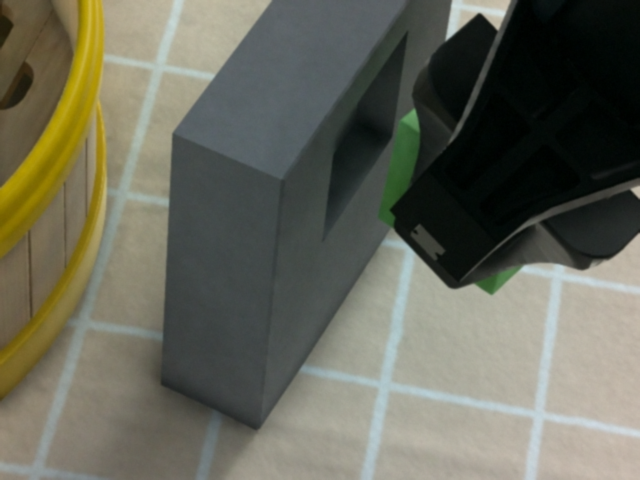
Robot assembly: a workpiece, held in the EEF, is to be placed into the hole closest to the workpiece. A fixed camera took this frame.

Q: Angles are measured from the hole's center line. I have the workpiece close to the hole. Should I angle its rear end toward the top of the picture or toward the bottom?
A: Top

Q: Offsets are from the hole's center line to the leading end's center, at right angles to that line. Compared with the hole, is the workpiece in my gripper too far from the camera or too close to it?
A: It's too close to the camera.

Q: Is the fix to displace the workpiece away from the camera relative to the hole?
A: Yes

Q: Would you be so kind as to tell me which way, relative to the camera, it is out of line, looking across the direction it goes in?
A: Toward the camera

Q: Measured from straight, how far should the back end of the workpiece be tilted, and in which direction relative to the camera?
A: 7°, away from the camera

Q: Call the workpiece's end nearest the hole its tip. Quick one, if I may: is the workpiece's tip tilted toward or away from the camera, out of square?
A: Away

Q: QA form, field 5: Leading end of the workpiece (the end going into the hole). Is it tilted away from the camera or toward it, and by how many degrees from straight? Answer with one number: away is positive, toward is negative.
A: 7°

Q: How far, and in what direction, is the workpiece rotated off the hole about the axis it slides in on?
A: 2 degrees clockwise

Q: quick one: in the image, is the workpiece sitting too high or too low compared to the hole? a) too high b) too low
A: a

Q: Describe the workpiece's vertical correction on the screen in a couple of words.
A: Move it down
